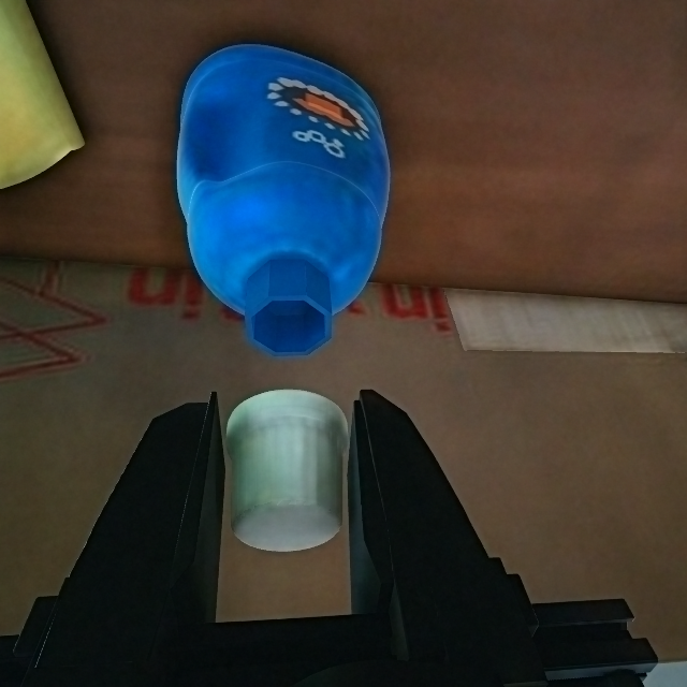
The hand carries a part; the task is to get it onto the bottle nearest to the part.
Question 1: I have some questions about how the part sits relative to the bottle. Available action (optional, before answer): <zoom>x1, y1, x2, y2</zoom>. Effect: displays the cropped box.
<zoom>100, 260, 470, 630</zoom>
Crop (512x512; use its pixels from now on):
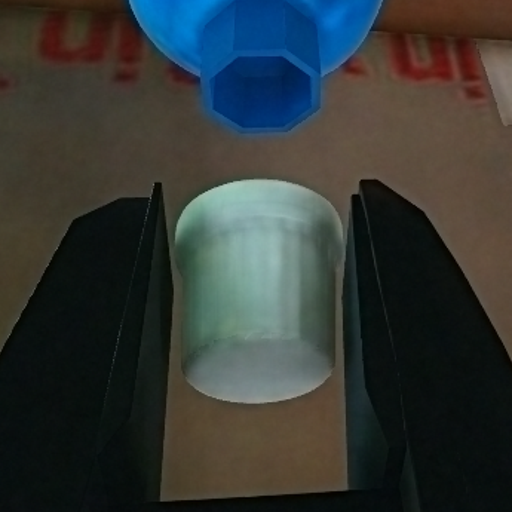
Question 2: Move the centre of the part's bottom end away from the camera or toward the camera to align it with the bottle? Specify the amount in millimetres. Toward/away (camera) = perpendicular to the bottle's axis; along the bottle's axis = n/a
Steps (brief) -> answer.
Leading end at x=260, y=228, bottle at x=262, y=93
Gap along the axis ≈ 17.8 mm
Pushed straight on, it lands at x=259, y=143
Its miss has a component of 49.7 px away from the camera
Scale that way ≈ 3.99 px/mm
Offset = 49.7 / 3.99 = 12.5 mm
Final answer: toward, 12.5 mm
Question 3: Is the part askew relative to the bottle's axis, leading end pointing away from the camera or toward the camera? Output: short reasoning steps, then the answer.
Leading end at x=260, y=228
20 mm back along its center line: x=259, y=347
If it were straight, that would be at x=260, y=350
The difference has a component of 2.9 px toward the camera
At about 3.12 px/mm, that's 2.9 / 3.12 = 0.9 mm
Its rear end leans asin(0.9 / 20) = 3° that way, so its leading end points away from the camera
Final answer: away
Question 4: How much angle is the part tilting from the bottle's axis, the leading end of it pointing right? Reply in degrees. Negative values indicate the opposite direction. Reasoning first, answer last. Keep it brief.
Leading end at x=260, y=228
20 mm back along its center line: x=259, y=347
If it were straight, that would be at x=260, y=350
The difference has a component of 0.8 px left
At about 7.29 px/mm, that's 0.8 / 7.29 = 0.1 mm
Its rear end leans asin(0.1 / 20) = 0° that way
Final answer: 0
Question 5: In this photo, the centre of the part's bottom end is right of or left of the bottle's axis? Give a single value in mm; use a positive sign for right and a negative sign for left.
-0.4
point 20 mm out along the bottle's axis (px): x=262, y=192
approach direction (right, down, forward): [-0.08, -0.73, 0.68]
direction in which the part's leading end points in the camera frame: [-0.08, -0.70, 0.71]
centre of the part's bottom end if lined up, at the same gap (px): x=262, y=180
